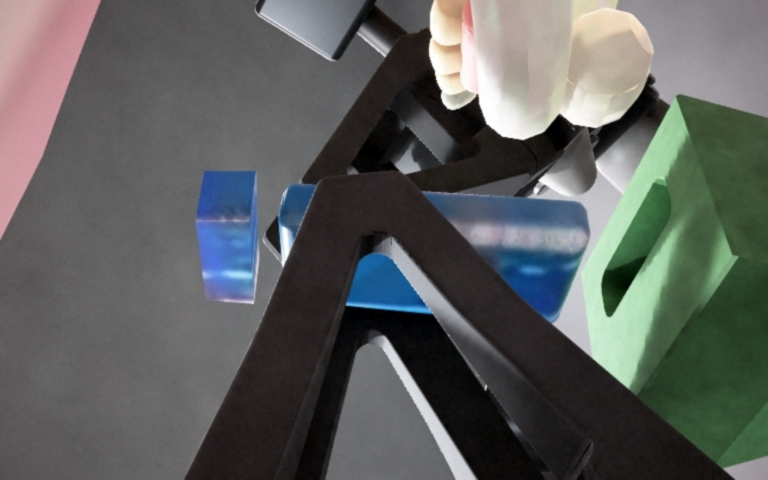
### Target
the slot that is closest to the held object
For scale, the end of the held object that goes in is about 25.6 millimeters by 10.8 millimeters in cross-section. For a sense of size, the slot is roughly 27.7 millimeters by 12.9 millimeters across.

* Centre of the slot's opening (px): [633, 248]
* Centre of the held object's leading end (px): [574, 264]
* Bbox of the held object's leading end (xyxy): [553, 197, 599, 328]
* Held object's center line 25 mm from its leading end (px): [434, 255]
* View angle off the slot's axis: 69°
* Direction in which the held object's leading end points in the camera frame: [0.99, 0.07, 0.07]
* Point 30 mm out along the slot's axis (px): [474, 208]
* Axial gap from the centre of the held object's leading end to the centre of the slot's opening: 11 mm
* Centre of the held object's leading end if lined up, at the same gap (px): [576, 234]
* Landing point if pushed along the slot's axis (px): [632, 279]

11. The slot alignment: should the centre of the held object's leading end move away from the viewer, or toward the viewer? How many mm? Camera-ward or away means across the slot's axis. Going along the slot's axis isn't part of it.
Away, 3 mm

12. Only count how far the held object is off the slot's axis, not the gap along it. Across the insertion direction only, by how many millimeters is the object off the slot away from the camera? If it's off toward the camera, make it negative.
-3 mm

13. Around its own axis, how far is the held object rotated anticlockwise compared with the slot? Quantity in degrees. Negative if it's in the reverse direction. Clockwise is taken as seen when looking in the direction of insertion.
-8

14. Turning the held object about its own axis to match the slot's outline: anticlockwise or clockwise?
Anticlockwise

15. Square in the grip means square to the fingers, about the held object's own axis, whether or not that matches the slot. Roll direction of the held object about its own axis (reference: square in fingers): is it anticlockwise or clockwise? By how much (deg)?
Anticlockwise, 6°

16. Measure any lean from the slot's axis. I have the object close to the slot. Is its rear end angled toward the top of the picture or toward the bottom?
Bottom

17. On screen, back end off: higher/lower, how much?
Lower, 10°
